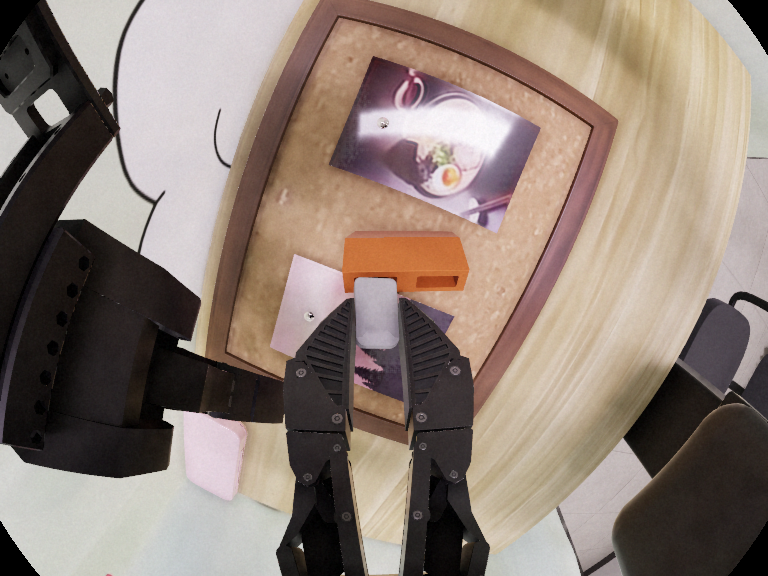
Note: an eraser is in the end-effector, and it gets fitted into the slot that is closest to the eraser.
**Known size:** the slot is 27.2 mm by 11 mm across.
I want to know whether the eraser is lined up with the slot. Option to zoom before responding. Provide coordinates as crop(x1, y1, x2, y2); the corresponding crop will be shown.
crop(320, 240, 450, 370)
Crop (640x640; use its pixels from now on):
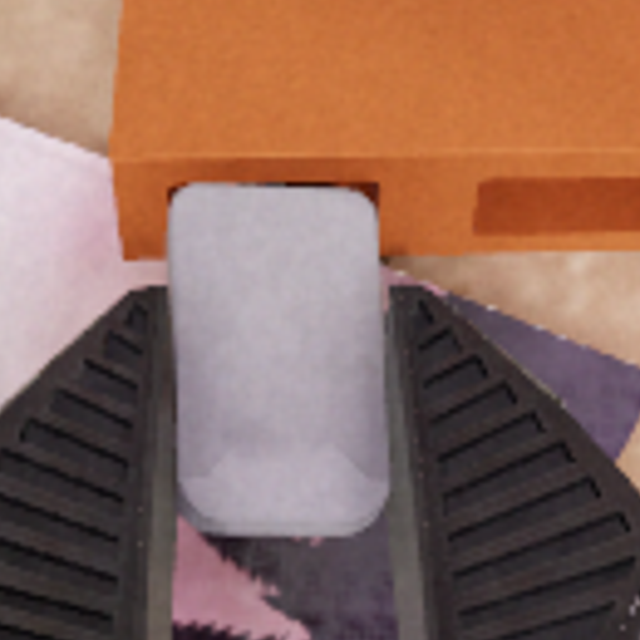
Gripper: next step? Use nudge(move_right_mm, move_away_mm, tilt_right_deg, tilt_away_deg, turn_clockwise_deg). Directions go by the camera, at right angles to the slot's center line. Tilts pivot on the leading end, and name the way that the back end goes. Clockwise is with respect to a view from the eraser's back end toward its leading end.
nudge(0.6, 6.1, -1, -8, -8)
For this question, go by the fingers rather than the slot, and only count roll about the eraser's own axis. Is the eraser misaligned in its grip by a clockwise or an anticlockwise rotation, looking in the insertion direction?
Clockwise
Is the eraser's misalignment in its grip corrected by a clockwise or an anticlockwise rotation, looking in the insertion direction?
Anticlockwise
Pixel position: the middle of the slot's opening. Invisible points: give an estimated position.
(274, 211)
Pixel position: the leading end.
(269, 203)
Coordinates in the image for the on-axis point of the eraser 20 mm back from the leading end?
(275, 344)
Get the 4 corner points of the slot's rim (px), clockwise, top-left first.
(166, 184), (381, 180), (377, 237), (172, 241)
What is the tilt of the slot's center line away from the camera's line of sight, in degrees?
48
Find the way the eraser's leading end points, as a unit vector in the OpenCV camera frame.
[-0.05, -0.84, 0.54]
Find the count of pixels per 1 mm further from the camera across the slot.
5.1
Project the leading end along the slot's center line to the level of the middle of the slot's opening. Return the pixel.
(269, 179)
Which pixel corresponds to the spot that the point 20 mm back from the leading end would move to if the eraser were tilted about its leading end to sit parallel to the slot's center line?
(271, 332)
